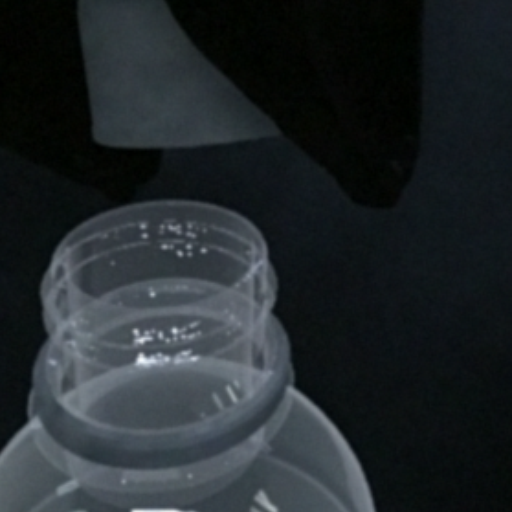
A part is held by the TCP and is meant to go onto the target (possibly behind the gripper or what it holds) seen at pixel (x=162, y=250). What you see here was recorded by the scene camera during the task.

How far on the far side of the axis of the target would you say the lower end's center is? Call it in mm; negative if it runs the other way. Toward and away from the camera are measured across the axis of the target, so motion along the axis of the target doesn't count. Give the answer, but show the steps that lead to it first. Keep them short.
Lower end at (233, 119), target at (162, 250)
Gap along the axis ≈ 16.3 mm
Pushed straight on, it lands at (233, 237)
Its miss has a component of 9.0 px away from the camera
Scale that way ≈ 4.52 px/mm
Offset = 9.0 / 4.52 = 2.0 mm
Answer: 2.0
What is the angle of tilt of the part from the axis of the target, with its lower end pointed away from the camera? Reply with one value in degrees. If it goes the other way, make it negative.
-17
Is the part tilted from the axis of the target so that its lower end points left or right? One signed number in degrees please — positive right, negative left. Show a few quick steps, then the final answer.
Lower end at (233, 119)
10 mm back along its center line: (223, 34)
If it were straight, that would be at (233, 38)
The difference has a component of 9.7 px left
At about 8.99 px/mm, that's 9.7 / 8.99 = 1.1 mm
Its rear end leans asin(1.1 / 10) = 6° that way, so its lower end points right
Answer: 6
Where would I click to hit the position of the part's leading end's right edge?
(363, 102)
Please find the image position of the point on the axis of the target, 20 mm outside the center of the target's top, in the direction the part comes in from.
(156, 98)
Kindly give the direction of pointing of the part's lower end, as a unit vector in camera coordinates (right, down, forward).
[0.09, 0.98, 0.15]
